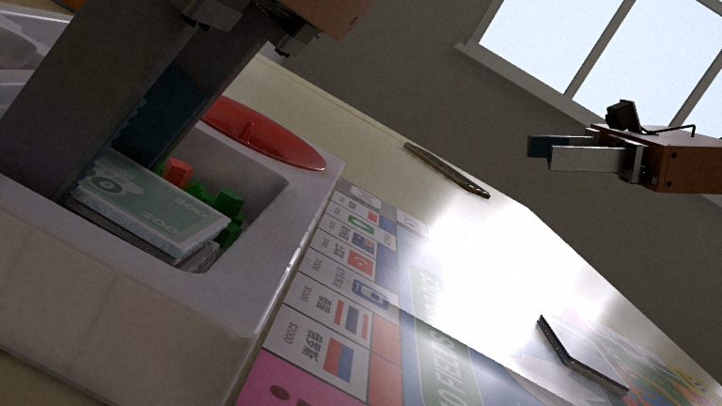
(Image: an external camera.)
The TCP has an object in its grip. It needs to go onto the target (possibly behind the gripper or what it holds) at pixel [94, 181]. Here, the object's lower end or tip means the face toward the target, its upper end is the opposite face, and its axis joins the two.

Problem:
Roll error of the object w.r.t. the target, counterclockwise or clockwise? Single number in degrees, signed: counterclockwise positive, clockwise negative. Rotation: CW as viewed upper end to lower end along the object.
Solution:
-1
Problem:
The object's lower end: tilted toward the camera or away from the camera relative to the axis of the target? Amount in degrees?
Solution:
1 degree away
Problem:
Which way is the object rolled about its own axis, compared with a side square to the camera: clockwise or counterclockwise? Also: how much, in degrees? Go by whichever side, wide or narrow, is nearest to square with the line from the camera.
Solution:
25 degrees clockwise
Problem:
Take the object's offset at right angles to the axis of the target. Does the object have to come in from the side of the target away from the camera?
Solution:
No
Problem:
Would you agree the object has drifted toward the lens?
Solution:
Yes
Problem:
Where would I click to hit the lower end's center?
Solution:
(97, 177)
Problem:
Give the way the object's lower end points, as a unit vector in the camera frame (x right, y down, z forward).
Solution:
[-0.50, 0.84, 0.23]
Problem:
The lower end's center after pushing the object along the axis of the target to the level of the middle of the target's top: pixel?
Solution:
(94, 185)
